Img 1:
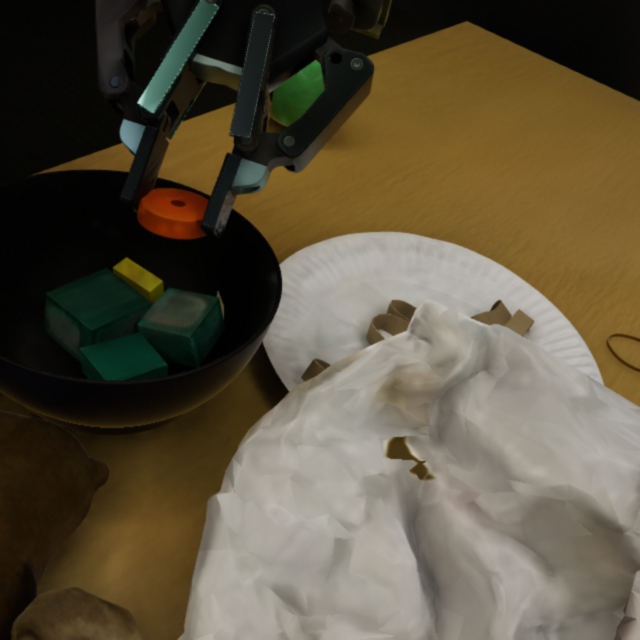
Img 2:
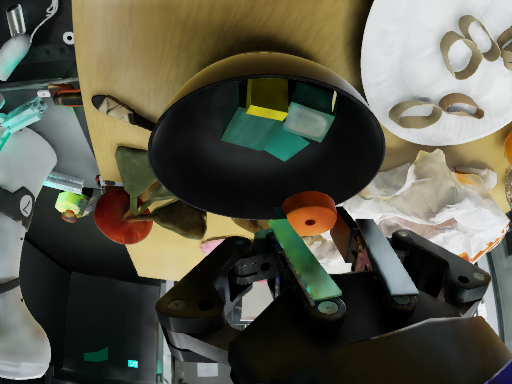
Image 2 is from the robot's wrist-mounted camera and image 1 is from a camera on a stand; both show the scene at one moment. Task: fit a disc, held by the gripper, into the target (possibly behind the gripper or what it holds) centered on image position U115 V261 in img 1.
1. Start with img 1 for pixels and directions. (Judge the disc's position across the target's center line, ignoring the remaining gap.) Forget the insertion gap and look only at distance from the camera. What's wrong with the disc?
Too close to the camera.
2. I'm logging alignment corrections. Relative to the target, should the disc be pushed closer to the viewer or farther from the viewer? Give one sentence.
It should be pushed farther from the viewer.
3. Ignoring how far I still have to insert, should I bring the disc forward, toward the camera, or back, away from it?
I should bring it back.
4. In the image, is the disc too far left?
No
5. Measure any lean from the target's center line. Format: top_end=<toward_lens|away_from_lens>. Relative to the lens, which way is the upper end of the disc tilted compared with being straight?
top_end=away_from_lens
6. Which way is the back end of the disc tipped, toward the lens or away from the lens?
Away from the lens
